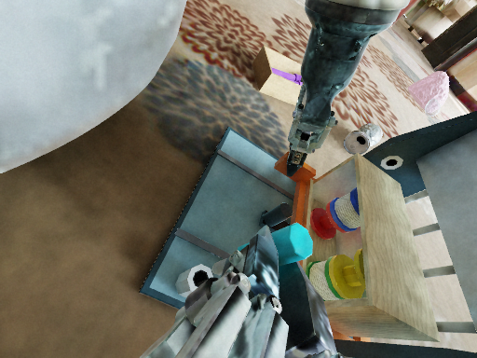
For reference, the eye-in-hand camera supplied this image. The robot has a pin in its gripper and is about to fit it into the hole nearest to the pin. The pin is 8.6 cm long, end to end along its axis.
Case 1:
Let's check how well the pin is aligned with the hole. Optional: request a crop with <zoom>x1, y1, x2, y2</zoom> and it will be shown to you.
<zoom>160, 220, 260, 320</zoom>
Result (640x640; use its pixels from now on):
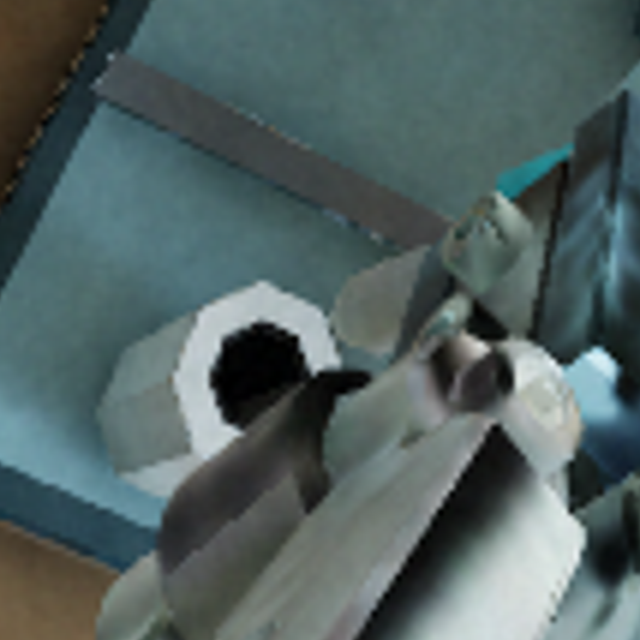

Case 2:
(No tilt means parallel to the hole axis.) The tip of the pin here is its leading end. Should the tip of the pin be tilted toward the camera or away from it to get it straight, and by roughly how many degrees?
Away from the camera, 7°

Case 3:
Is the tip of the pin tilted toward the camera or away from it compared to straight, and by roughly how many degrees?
Toward the camera, 7°

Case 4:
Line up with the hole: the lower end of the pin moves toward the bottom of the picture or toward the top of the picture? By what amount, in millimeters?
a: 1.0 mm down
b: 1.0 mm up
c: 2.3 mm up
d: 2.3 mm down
d

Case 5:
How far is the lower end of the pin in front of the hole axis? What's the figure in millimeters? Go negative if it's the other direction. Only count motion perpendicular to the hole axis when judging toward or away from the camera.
-3.1
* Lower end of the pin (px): (349, 319)
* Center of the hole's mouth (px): (261, 377)
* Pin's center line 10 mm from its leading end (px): (393, 303)
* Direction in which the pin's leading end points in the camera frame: [-0.57, 0.45, 0.68]
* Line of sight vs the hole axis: 21°
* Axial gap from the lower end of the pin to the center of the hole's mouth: 24.2 mm
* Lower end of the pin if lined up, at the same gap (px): (333, 348)
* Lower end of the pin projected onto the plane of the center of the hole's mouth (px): (276, 350)
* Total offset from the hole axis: 3.8 mm
